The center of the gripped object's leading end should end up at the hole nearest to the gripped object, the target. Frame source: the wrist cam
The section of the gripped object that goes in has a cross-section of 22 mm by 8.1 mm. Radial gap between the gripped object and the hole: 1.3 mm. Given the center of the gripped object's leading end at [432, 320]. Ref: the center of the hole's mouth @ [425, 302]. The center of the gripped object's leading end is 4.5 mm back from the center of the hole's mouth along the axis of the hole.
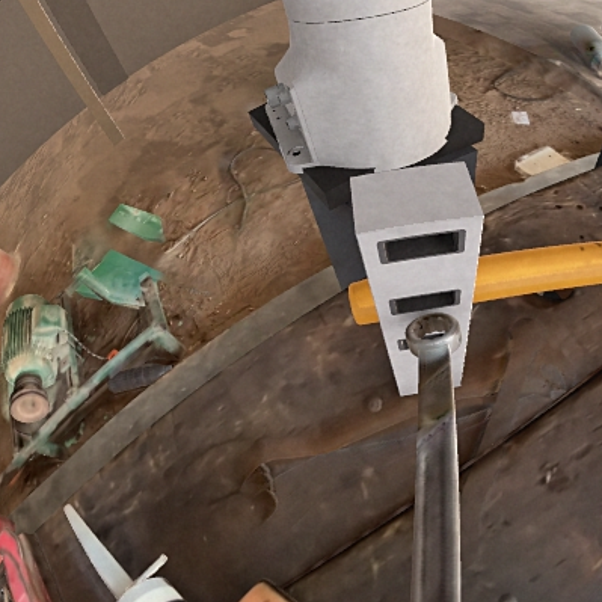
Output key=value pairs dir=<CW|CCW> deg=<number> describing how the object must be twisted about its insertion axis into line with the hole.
dir=CW deg=9

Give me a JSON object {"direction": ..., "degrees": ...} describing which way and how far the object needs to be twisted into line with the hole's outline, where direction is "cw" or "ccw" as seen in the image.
{"direction": "cw", "degrees": 9}

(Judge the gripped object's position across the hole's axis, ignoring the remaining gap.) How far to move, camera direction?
8.1 mm toward the camera.

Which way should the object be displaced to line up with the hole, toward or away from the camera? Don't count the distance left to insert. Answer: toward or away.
toward

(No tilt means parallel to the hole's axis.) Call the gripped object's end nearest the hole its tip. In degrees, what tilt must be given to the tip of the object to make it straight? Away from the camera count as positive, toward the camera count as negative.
-27°

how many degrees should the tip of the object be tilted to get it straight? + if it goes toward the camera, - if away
+27°

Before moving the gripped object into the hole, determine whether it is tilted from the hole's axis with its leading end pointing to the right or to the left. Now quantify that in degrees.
7 degrees right

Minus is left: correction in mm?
-1.5 mm

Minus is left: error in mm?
1.5 mm
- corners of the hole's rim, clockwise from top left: [394, 300], [455, 290], [454, 304], [396, 313]
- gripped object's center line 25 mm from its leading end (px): [432, 357]
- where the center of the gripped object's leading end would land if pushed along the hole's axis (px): [430, 311]
